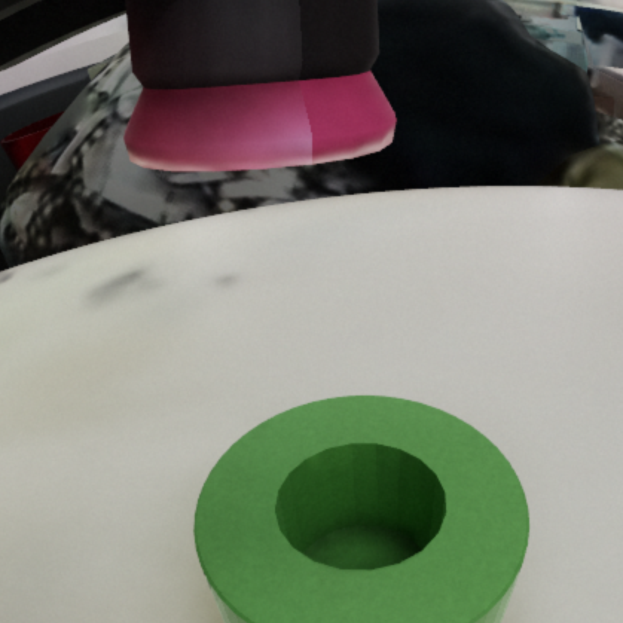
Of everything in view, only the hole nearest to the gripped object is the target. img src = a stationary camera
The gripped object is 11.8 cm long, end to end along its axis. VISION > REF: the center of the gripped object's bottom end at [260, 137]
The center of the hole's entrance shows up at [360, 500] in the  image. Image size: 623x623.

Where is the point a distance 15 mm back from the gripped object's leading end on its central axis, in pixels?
[250, 47]
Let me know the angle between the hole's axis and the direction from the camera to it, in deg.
41.3°
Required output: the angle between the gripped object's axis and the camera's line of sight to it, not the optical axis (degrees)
77.5°
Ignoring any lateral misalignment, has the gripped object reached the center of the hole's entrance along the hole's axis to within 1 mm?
no
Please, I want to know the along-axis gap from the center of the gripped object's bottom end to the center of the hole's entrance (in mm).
88.9 mm
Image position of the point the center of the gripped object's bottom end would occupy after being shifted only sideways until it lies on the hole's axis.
[325, 127]
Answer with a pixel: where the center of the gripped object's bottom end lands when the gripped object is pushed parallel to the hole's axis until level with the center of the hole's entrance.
[320, 509]
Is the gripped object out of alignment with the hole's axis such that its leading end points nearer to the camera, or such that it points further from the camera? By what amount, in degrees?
nearer, 0.7°
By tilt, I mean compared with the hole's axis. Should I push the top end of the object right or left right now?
Left
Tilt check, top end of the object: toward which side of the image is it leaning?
Right
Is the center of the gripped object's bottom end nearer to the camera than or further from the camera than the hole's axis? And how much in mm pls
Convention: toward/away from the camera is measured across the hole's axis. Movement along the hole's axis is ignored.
nearer, 1.9 mm
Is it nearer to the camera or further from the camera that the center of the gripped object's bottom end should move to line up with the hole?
further
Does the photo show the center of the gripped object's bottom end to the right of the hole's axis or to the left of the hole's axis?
left
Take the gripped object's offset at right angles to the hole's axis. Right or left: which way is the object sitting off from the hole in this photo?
left
